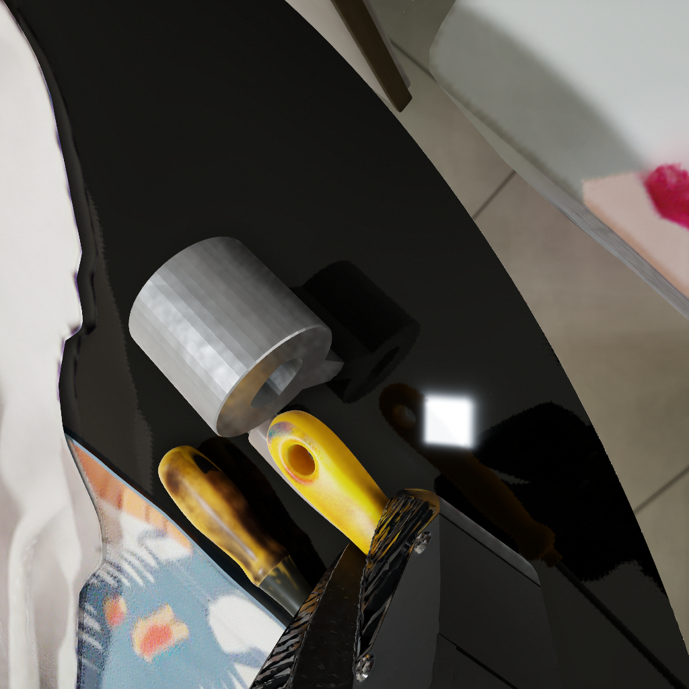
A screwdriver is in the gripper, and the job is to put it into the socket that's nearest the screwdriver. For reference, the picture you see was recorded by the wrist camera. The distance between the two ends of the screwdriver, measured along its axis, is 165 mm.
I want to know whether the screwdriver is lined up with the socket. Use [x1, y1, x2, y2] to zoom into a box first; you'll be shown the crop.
[170, 280, 400, 510]
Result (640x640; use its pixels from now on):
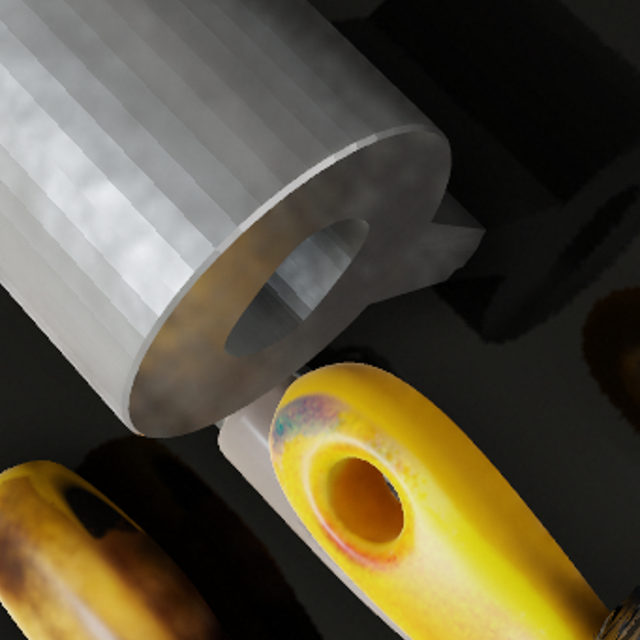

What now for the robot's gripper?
Shift the screwdriver 7 mm right and 3 mm to the near side. Then push it straight in.

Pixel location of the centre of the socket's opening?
[297, 288]

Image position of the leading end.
[294, 382]

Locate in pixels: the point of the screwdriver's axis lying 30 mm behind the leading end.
[479, 584]

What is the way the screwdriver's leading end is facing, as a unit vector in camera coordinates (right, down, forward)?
[-0.68, -0.68, 0.29]

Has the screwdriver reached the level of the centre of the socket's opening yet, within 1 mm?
no

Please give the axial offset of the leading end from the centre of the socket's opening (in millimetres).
7 mm

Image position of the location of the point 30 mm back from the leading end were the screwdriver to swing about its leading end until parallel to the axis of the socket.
[480, 581]

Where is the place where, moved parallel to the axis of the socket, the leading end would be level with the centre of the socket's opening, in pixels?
[254, 339]
